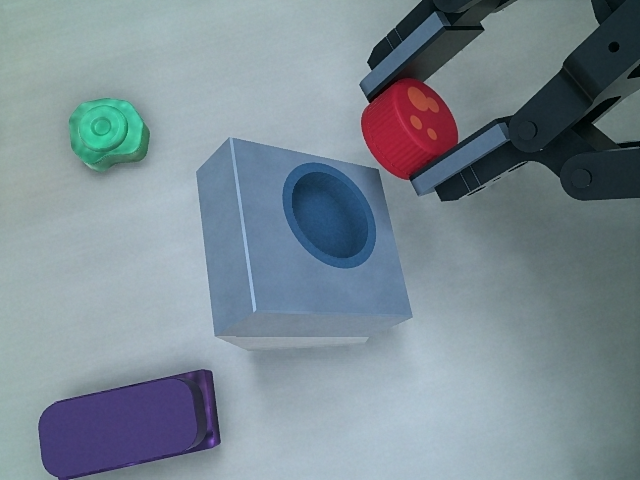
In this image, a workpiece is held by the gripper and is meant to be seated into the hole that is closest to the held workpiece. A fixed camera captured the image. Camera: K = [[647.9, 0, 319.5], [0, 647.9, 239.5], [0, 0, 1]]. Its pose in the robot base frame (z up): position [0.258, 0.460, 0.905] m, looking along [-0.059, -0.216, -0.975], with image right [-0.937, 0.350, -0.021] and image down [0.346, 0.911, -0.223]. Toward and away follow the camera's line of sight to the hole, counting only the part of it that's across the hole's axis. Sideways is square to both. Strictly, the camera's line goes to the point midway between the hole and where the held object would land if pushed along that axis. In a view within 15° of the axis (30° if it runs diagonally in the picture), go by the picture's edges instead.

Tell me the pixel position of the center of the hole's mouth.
(331, 214)
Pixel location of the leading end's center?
(394, 141)
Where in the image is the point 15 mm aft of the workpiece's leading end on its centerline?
(427, 116)
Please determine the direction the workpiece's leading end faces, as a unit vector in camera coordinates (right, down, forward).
[-0.59, 0.40, 0.70]
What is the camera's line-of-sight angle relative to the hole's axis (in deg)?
47 degrees
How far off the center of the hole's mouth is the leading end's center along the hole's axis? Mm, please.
27.3 mm
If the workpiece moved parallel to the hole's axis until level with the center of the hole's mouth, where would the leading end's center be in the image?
(344, 179)
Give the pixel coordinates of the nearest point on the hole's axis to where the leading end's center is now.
(383, 177)
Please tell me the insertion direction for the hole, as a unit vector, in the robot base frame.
[0.64, 0.00, -0.77]
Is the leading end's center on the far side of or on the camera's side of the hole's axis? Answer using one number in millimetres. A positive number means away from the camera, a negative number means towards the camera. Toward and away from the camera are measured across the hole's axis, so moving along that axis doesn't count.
16.3
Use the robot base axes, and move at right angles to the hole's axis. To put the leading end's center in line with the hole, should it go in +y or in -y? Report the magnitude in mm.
+y, 12.6 mm
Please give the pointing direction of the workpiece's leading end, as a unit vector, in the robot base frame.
[0.65, 0.01, -0.76]
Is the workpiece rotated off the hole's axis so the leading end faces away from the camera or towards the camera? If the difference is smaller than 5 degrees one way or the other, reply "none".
none
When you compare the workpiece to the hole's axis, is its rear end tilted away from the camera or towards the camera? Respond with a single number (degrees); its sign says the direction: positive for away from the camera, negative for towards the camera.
1
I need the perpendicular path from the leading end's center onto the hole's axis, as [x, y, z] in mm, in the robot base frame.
[9.7, 12.6, 8.1]
